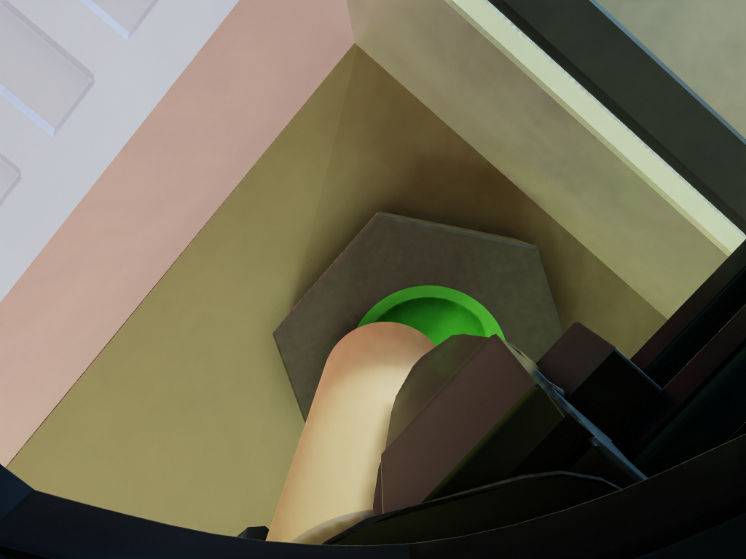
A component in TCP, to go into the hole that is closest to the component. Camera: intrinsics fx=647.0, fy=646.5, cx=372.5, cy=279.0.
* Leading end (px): (385, 383)
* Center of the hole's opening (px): (427, 365)
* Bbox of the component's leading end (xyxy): [322, 321, 448, 443]
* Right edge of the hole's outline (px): (497, 356)
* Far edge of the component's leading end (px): (393, 443)
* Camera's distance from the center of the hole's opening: 16.5 cm
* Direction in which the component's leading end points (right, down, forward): [0.01, -0.13, 0.99]
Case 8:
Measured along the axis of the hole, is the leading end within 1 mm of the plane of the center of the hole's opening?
No
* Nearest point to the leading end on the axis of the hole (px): (431, 380)
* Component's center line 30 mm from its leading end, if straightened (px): (386, 430)
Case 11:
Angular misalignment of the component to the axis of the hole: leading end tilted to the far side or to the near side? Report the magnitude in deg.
0 degrees
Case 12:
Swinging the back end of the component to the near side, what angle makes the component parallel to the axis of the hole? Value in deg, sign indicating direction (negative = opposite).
0
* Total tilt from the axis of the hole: 0 degrees
